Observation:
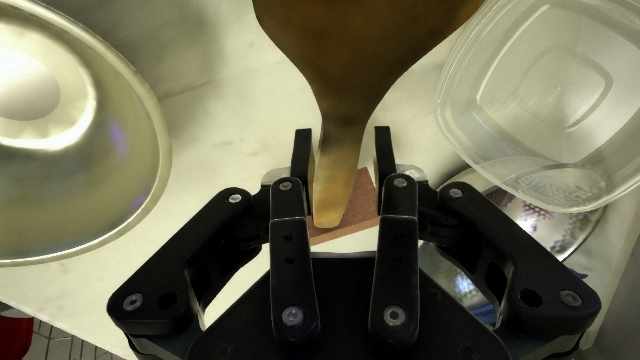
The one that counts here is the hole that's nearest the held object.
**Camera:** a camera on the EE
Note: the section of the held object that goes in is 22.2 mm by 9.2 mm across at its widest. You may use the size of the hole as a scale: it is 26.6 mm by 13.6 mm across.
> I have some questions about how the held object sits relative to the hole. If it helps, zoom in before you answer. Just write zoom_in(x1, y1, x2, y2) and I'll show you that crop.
zoom_in(270, 190, 370, 290)
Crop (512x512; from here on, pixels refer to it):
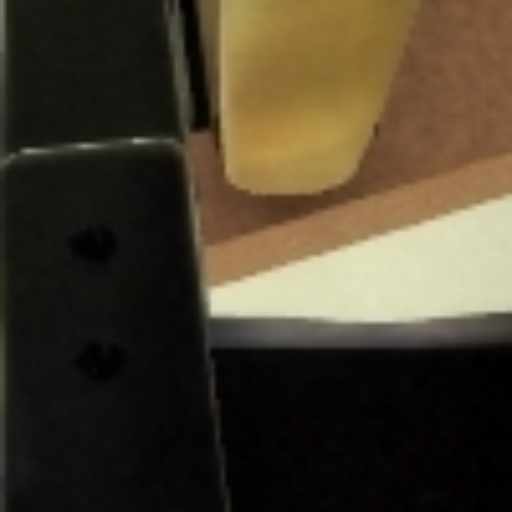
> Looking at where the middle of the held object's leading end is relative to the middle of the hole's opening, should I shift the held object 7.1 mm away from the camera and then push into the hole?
No. Twist the held object 15 degrees counterclockwise, as seen from its back end. Then make that move, and push it straight in.
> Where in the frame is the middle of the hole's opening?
(294, 128)
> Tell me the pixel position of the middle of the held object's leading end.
(288, 167)
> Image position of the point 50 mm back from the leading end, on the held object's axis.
(304, 79)
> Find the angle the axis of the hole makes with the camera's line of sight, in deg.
16 degrees
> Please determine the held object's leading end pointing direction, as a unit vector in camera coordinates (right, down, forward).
[-0.03, 0.34, 0.94]
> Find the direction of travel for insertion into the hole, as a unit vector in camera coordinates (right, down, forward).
[-0.02, 0.36, 0.93]
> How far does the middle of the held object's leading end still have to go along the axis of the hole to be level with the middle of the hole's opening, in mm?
Can't tell exactly from this far: about 0 to 7 mm. A closer look would help.
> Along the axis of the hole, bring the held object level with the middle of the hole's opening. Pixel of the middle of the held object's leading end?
(287, 170)
